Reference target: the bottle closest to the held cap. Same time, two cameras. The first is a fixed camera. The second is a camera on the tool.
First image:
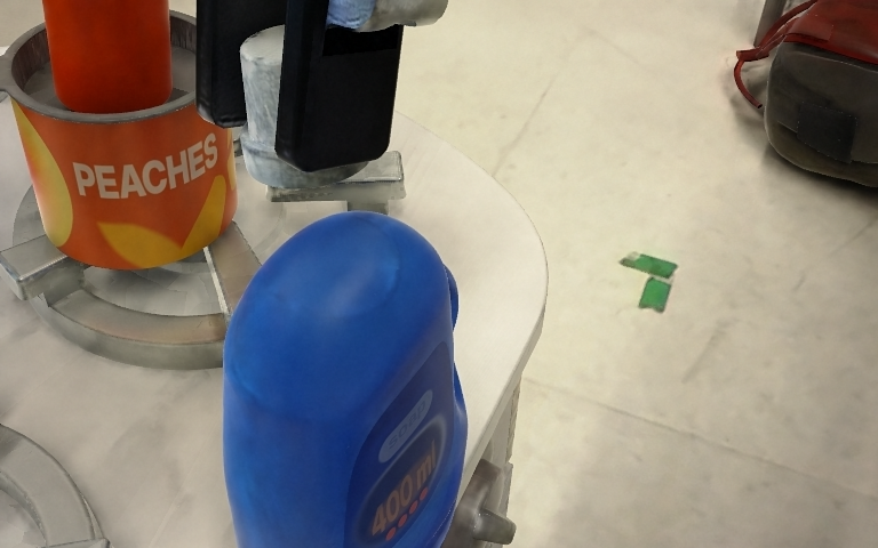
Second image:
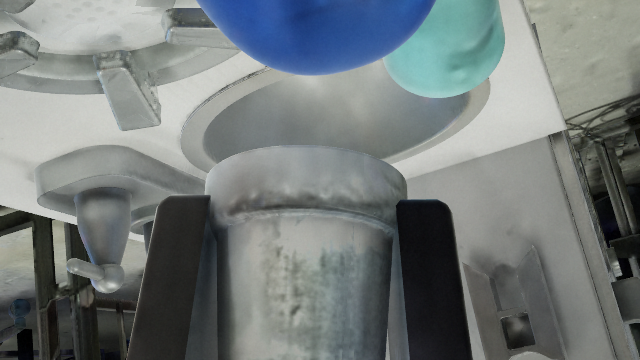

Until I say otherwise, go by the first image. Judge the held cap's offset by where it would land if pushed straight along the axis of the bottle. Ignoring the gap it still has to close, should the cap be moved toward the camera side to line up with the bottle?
Yes

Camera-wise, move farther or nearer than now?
Nearer

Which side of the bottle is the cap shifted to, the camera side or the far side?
The far side, 4.8 mm.

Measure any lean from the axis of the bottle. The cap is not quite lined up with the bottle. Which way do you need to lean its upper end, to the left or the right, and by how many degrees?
To the right, 4.3°

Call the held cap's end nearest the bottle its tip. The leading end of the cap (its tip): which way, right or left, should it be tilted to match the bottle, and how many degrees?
Left, 4.3°

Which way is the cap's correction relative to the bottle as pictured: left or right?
Right

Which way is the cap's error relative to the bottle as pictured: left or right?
Left

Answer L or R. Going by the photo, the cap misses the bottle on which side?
L

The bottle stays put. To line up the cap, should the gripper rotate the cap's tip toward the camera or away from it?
Rotate the tip 11.0° away from the camera.

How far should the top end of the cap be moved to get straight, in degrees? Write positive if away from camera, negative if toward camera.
-11.0°
